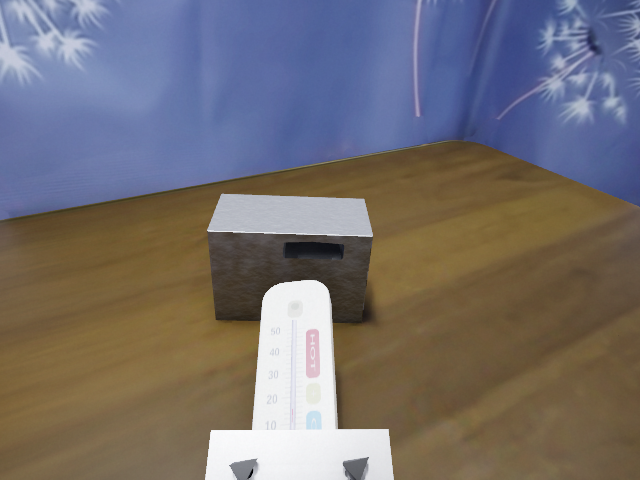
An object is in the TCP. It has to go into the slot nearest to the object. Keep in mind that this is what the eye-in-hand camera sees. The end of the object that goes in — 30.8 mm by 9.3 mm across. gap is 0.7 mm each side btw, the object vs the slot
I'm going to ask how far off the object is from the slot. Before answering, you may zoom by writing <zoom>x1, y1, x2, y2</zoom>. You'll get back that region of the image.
<zoom>210, 180, 500, 470</zoom>
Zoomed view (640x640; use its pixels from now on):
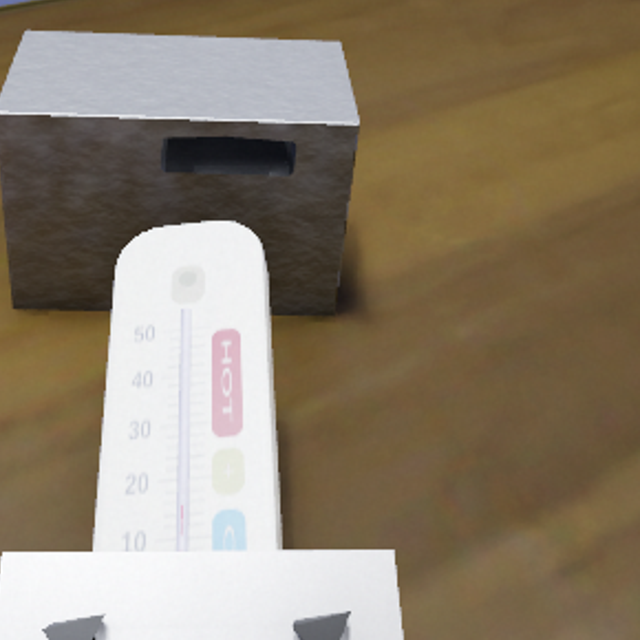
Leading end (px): (192, 234)
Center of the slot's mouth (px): (228, 155)
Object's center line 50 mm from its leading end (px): (189, 455)
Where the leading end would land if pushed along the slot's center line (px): (195, 160)

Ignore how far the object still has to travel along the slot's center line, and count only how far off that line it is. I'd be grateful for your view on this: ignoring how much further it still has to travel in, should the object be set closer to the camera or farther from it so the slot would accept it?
closer

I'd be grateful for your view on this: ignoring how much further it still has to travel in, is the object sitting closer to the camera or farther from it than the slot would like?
farther

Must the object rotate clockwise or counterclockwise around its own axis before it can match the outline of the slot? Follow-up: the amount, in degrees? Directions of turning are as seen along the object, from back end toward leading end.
Clockwise, 11°

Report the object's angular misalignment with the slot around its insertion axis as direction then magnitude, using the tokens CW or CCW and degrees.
CCW 11

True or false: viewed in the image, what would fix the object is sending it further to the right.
True

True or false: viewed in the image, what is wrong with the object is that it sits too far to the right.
False

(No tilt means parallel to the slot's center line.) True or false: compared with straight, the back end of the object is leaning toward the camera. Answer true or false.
false

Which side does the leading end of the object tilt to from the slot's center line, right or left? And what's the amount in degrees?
Left, 1°
